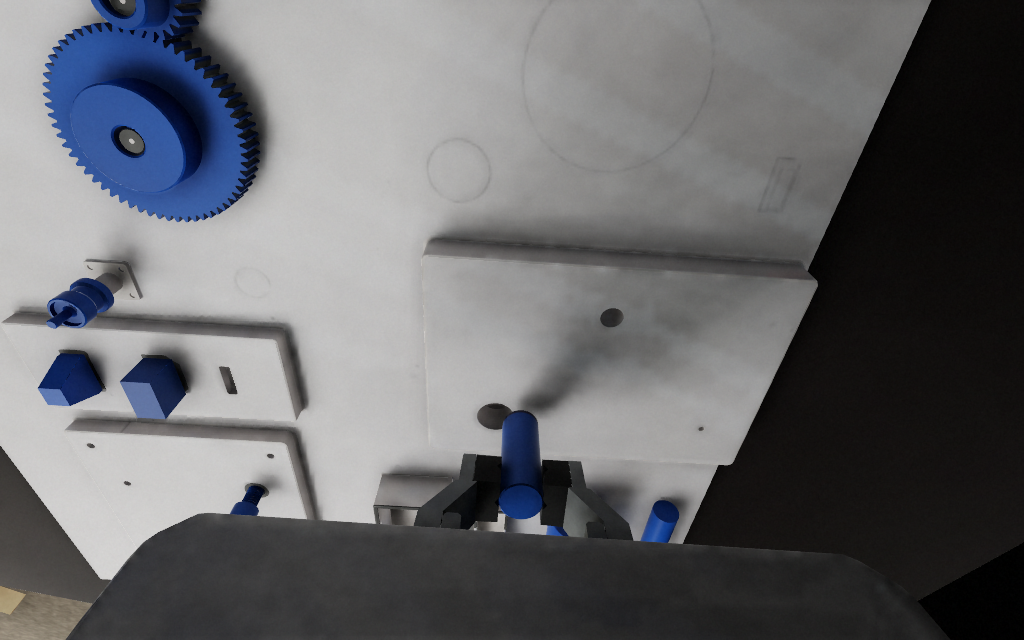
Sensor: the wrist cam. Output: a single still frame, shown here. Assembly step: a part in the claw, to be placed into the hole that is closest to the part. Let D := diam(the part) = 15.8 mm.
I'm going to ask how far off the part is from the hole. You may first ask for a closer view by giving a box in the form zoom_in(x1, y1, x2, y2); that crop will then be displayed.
zoom_in(390, 360, 630, 600)
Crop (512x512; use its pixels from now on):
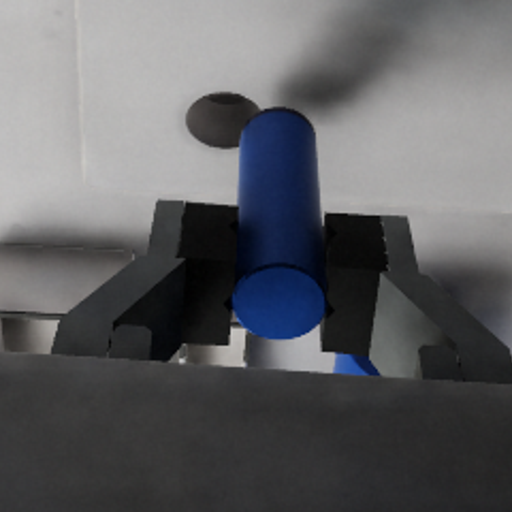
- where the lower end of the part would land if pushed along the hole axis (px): (278, 109)
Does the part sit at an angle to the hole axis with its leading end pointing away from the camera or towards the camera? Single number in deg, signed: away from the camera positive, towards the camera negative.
13
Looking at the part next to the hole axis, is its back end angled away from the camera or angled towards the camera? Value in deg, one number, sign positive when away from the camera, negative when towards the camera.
-13
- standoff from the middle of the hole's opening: 8 mm
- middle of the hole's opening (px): (225, 121)
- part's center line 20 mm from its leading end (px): (278, 196)
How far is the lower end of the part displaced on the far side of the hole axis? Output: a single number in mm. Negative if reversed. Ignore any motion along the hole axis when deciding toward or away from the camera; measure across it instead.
-4
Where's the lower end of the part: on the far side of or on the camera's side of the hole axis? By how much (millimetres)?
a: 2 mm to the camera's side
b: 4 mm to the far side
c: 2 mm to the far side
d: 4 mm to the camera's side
d
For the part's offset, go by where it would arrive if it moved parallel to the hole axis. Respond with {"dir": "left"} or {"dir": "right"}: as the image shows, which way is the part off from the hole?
{"dir": "right"}
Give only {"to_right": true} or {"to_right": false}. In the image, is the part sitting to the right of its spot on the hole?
{"to_right": true}
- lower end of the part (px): (278, 138)
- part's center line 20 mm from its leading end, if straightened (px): (278, 215)
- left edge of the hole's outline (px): (185, 120)
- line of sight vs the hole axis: 45°
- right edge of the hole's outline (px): (264, 122)
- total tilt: 13°
